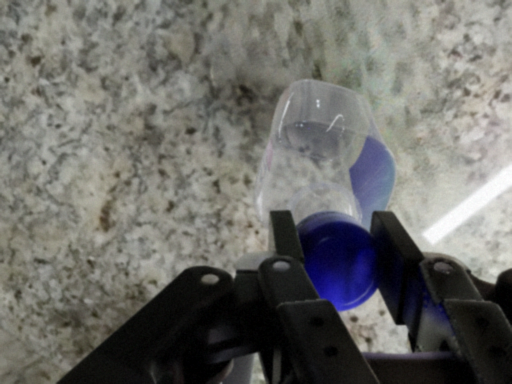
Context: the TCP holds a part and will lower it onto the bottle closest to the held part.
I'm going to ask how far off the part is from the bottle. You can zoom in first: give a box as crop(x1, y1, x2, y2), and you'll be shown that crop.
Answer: crop(250, 160, 430, 340)
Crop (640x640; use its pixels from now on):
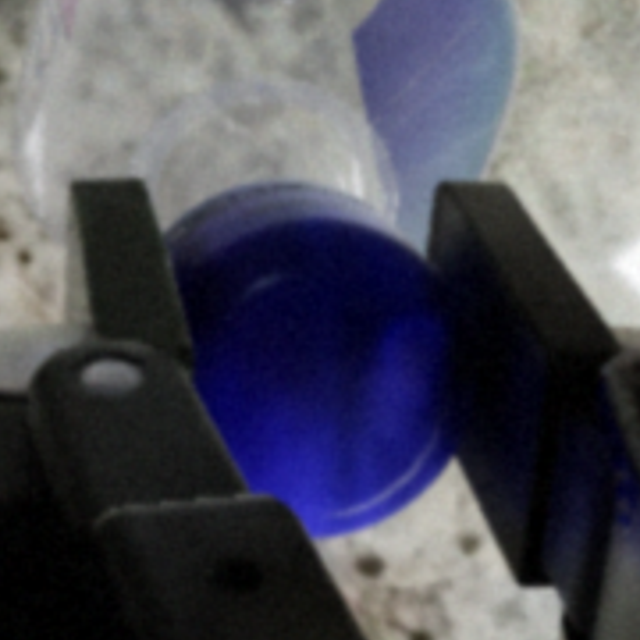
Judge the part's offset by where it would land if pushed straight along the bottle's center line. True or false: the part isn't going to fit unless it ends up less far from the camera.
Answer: False
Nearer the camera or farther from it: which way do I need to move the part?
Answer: Farther from it.
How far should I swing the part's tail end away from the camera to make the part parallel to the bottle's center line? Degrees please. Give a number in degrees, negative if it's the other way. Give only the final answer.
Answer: 14
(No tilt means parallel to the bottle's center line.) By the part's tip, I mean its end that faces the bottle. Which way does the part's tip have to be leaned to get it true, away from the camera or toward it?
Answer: Toward
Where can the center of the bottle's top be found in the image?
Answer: (264, 284)
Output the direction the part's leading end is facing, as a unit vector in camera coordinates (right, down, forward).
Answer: [-0.04, -0.15, 0.99]
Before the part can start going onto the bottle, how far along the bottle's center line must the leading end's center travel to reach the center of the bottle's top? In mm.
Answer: 19.3 mm
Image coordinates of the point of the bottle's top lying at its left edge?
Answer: (148, 289)
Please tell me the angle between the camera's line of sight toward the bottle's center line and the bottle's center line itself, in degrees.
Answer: 29°
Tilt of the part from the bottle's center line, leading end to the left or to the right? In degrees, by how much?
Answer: Left, 9°
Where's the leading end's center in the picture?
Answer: (278, 330)
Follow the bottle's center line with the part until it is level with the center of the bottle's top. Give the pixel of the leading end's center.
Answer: (272, 240)
